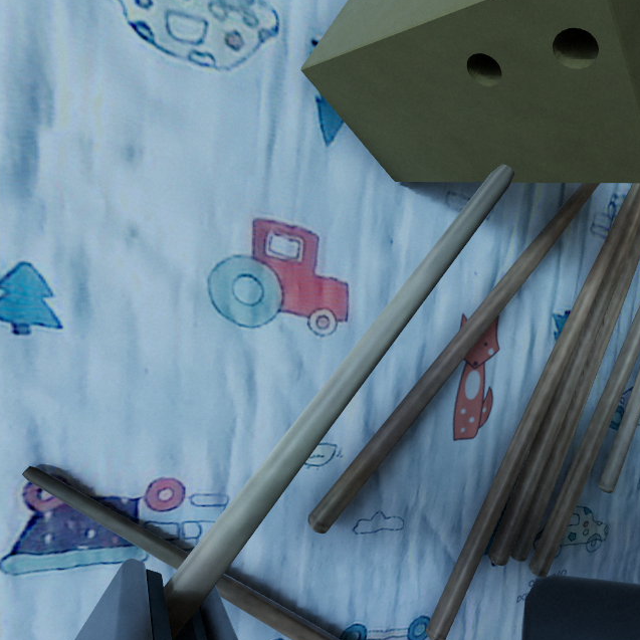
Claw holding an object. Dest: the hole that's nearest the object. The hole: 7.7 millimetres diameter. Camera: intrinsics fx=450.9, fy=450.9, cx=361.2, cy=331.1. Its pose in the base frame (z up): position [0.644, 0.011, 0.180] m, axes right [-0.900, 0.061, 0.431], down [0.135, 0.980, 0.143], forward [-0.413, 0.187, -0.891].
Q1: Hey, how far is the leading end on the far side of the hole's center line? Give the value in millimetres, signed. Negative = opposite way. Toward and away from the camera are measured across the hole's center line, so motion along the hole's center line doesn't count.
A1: -0.6
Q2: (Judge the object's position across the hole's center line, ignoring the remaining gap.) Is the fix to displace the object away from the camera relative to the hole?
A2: Yes
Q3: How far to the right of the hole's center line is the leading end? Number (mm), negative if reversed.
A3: 0.8
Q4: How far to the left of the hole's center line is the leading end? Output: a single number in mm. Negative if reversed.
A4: -0.8
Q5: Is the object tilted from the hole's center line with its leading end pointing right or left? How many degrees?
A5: 6° right
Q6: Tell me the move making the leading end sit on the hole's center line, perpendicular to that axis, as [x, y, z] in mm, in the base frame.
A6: [0.3, -0.2, -0.9]
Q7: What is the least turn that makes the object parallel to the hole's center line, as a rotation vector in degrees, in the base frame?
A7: [9, -8, 0]
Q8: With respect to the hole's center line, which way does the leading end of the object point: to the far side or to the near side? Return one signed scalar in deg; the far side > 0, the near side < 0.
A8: -10
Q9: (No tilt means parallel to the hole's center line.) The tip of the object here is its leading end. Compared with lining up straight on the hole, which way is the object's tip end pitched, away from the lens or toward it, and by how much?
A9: Toward the lens, 10°
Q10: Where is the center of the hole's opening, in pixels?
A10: (574,49)
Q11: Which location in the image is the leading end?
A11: (507,169)
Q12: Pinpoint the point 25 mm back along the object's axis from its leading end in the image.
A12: (411,295)
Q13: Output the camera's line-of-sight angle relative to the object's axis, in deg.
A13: 68
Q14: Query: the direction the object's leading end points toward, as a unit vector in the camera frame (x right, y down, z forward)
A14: [0.60, -0.79, -0.07]
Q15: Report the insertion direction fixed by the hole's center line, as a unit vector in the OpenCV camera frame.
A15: [0.52, -0.85, 0.12]
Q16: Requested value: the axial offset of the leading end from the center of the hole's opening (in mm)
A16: 24.9
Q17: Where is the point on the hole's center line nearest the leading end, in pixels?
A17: (502,169)
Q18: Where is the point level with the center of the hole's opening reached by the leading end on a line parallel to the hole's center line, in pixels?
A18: (580,48)
